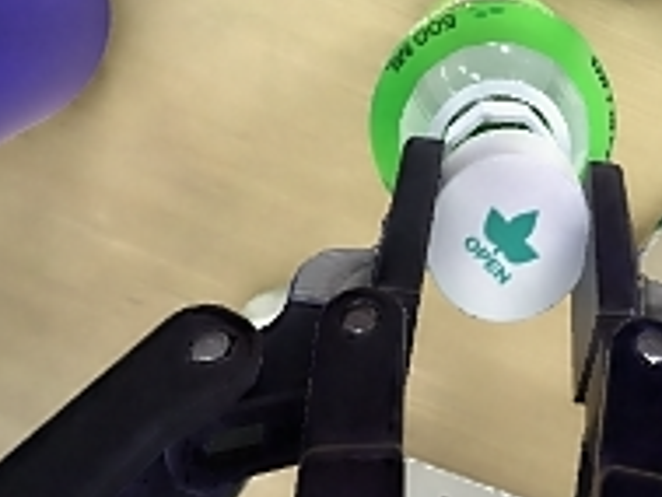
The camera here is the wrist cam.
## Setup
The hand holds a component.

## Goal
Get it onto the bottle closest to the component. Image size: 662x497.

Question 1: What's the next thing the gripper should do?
Move the component 5.6 mm up in the image. Then guide it straight on.
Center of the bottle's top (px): (500, 173)
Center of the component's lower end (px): (506, 204)
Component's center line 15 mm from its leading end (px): (508, 227)
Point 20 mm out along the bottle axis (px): (503, 200)
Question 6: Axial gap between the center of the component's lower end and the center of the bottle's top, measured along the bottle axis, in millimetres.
Unclear when looking along the axis: roughly 0 to 15 mm. A side view would settle it.
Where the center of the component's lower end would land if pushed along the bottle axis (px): (505, 200)
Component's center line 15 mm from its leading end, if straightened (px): (508, 227)
